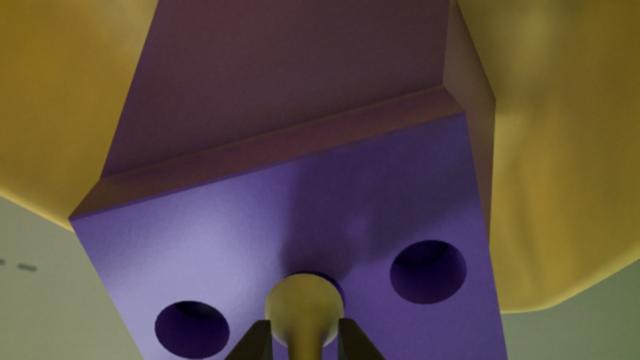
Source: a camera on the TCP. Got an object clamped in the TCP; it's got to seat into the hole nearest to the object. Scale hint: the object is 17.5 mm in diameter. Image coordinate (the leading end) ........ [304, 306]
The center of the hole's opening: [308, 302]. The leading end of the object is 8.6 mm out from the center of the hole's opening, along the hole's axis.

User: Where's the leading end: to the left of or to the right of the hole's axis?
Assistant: Left

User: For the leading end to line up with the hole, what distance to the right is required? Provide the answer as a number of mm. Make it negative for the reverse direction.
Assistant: 1

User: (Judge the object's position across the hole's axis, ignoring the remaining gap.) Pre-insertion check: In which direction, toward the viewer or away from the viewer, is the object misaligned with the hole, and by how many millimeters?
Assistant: Toward the viewer, 6 mm
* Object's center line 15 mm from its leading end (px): [303, 350]
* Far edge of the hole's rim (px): [308, 332]
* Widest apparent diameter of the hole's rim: 76 px
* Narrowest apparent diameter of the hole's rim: 61 px
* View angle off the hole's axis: 37 deg
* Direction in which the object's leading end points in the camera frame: [-0.02, -0.38, 0.93]
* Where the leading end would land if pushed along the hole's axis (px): [304, 283]
